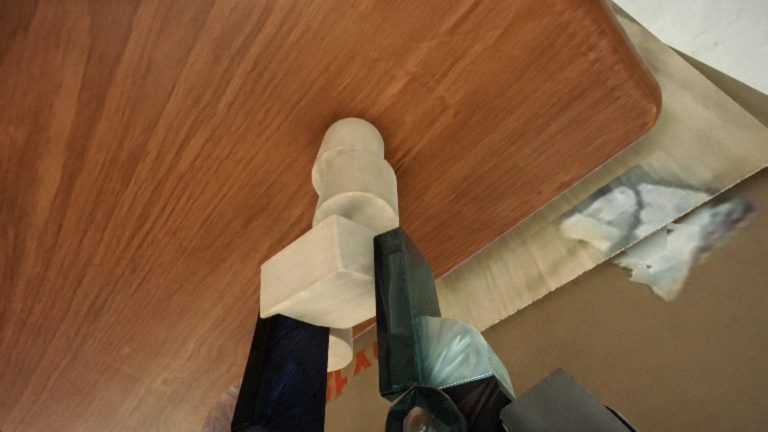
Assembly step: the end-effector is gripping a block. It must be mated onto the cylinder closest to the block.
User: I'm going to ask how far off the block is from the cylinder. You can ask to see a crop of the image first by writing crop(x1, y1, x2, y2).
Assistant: crop(210, 70, 470, 330)
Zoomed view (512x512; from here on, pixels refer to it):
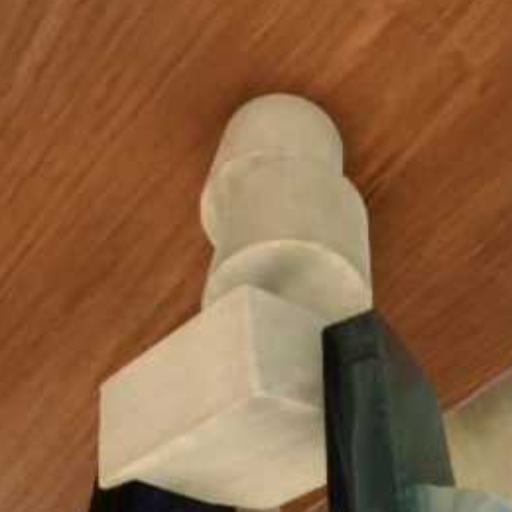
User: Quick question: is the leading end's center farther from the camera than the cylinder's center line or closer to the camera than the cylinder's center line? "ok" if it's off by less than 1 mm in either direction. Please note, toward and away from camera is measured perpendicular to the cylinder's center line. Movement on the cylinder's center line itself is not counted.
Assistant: Closer
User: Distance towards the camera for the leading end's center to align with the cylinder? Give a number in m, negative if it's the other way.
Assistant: -0.0054
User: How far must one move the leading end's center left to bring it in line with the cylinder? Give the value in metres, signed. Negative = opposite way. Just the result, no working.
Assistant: -0.0043
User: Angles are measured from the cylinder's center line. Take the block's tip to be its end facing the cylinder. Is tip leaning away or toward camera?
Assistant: toward
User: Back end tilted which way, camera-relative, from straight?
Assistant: Away from the camera.
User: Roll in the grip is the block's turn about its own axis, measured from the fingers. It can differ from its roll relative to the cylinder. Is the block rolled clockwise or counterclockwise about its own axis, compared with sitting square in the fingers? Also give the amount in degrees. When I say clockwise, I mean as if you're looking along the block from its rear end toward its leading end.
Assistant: 15.5° counterclockwise
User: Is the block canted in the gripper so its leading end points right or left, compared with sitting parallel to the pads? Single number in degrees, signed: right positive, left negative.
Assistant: +0.2
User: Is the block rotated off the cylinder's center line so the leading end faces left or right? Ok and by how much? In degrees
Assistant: 13.4° left
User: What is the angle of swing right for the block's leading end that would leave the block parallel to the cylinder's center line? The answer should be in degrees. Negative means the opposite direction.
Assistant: +13.4
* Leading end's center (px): [251, 363]
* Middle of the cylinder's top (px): [287, 315]
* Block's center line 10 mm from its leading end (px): [258, 431]
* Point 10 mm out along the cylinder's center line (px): [282, 356]
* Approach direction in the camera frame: [0.01, -0.59, 0.81]
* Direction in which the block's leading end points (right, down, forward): [-0.17, -0.82, 0.54]
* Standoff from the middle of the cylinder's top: 0.0183 m
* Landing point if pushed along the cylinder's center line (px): [265, 286]
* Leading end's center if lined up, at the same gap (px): [278, 394]
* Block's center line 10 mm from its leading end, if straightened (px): [242, 417]
